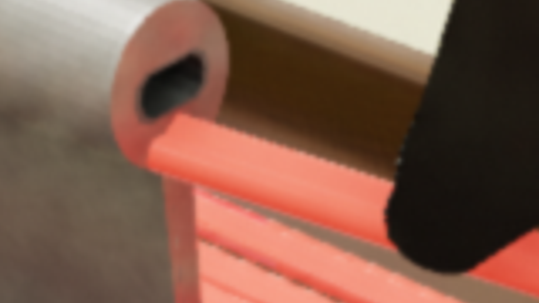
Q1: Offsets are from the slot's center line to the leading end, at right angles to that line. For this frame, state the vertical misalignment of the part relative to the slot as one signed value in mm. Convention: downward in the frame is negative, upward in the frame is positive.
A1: -4 mm

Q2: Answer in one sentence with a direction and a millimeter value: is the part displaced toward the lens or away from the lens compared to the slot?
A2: It is displaced 1 mm toward the lens.

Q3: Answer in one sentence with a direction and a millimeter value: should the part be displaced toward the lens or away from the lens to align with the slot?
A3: It should be displaced 1 mm away from the lens.

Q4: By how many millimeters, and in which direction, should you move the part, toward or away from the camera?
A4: 1 mm away from the camera

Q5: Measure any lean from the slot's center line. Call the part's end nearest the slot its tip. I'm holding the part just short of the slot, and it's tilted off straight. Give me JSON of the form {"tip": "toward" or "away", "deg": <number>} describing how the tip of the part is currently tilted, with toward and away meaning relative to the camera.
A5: {"tip": "toward", "deg": 16}

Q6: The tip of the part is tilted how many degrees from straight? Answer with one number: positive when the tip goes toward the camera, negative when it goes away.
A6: +16°
